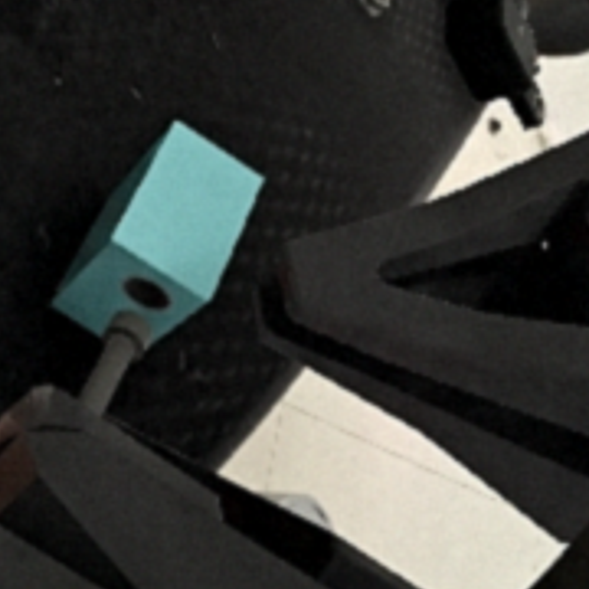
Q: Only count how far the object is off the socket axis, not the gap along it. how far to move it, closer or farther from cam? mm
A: farther, 2.0 mm
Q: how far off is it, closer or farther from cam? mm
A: closer, 2.0 mm
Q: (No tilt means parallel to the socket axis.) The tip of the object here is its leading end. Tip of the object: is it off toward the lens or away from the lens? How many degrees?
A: Away from the lens, 12°
